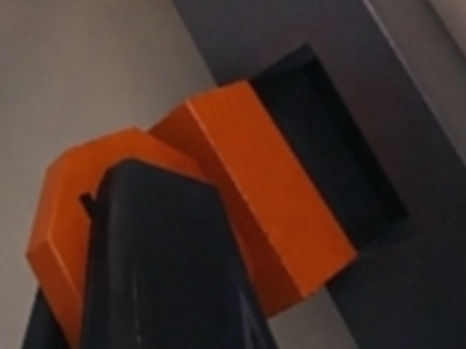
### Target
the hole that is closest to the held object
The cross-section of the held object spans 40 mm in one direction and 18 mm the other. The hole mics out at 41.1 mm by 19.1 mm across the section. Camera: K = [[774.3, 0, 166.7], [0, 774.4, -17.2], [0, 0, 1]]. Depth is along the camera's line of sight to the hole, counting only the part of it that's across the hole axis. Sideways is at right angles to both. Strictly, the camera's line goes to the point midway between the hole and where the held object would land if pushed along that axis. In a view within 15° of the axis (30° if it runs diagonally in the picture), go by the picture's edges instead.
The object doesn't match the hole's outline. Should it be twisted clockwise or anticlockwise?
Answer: clockwise
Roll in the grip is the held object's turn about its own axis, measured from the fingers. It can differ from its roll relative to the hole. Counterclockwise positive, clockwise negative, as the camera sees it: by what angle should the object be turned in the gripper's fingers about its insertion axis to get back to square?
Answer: -3°
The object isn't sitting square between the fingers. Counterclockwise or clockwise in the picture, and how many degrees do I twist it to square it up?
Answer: Clockwise, 3°
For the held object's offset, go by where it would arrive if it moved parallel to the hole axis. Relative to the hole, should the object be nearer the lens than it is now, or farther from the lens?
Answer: Nearer
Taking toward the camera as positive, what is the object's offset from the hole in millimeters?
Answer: -13.0 mm
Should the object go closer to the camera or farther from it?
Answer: Closer
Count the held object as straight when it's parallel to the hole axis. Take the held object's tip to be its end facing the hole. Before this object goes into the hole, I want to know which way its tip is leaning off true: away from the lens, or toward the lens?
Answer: Toward the lens
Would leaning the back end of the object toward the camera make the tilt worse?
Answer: No
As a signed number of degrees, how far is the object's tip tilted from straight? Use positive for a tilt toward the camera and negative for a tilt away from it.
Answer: +4°
